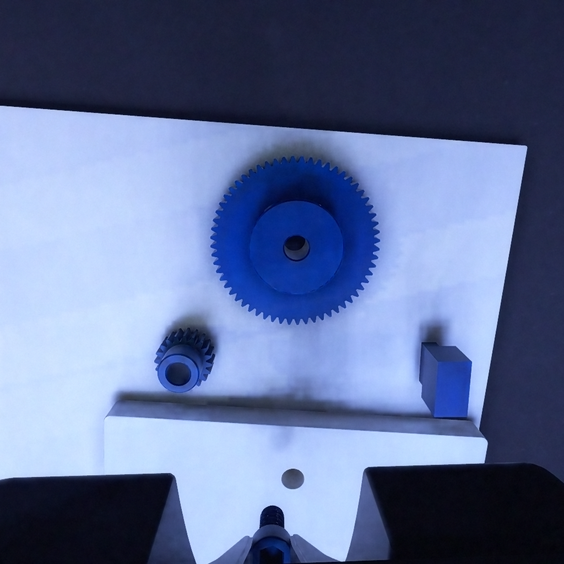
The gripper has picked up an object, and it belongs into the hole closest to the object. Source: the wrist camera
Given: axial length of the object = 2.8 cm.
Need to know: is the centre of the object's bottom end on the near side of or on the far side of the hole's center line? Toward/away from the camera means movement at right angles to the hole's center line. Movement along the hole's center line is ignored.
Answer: Near side

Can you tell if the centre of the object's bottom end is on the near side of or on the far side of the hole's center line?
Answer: Near side

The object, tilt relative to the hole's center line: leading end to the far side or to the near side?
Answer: Far side

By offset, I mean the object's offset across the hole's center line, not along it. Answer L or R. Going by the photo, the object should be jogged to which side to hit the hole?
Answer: R

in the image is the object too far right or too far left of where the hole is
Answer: too far left
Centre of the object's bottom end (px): (272, 516)
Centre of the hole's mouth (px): (292, 479)
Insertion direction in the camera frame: [-0.01, -0.21, 0.98]
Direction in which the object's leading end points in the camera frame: [-0.01, 0.05, 1.00]
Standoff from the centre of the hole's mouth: 28.6 mm
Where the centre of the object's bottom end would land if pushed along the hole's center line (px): (272, 467)
